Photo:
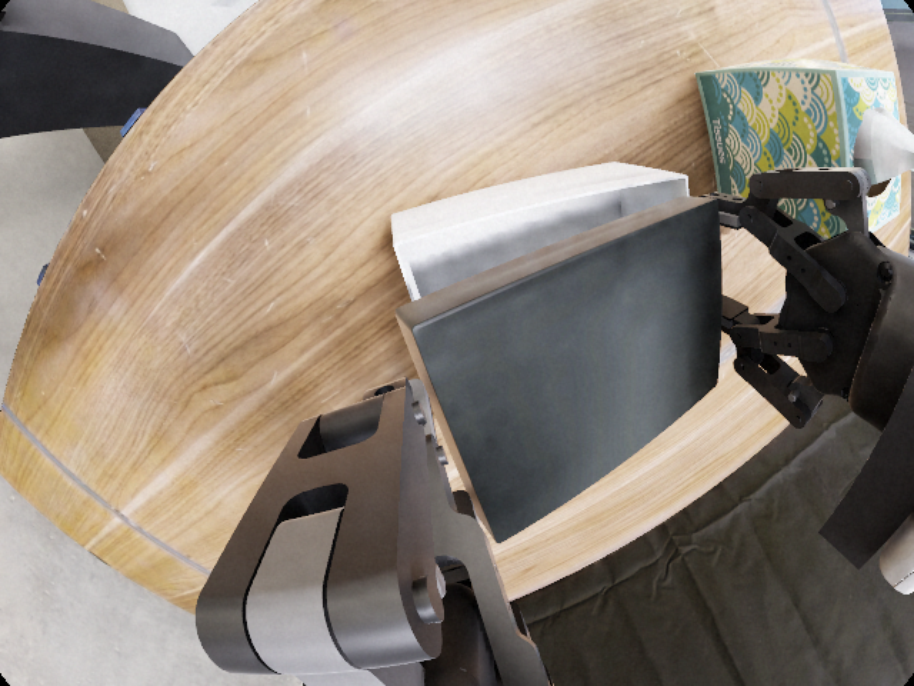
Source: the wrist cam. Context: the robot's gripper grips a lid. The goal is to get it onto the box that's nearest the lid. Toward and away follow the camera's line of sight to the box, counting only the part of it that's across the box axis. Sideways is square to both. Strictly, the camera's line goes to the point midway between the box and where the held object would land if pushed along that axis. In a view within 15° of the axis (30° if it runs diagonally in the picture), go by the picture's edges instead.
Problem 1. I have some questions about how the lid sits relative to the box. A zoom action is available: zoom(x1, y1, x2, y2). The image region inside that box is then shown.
zoom(250, 40, 800, 590)
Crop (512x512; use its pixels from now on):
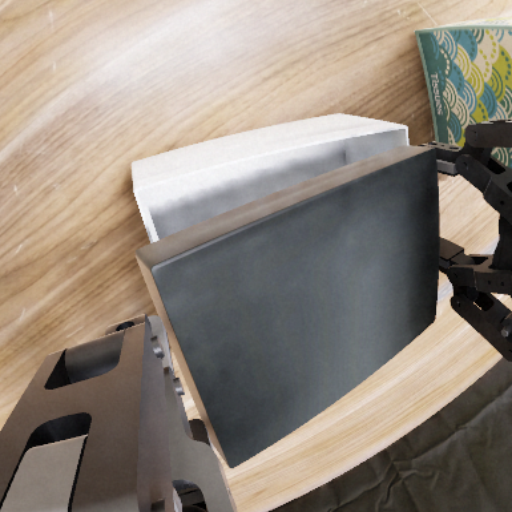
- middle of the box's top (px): x=301, y=244
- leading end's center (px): x=320, y=289
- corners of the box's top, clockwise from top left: x=131, y=188, x=407, y=124, x=406, y=284, x=189, y=358
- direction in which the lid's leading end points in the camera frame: [-0.39, -0.31, 0.87]
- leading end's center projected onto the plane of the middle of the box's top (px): x=297, y=264
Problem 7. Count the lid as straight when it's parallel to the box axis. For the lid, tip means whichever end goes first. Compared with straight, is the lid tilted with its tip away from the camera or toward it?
It's tilted with its tip toward the camera.
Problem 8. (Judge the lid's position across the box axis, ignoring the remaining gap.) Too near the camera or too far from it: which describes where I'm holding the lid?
Too far from it.
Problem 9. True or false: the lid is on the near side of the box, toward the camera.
False
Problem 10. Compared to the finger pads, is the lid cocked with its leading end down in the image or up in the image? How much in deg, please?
0 degrees
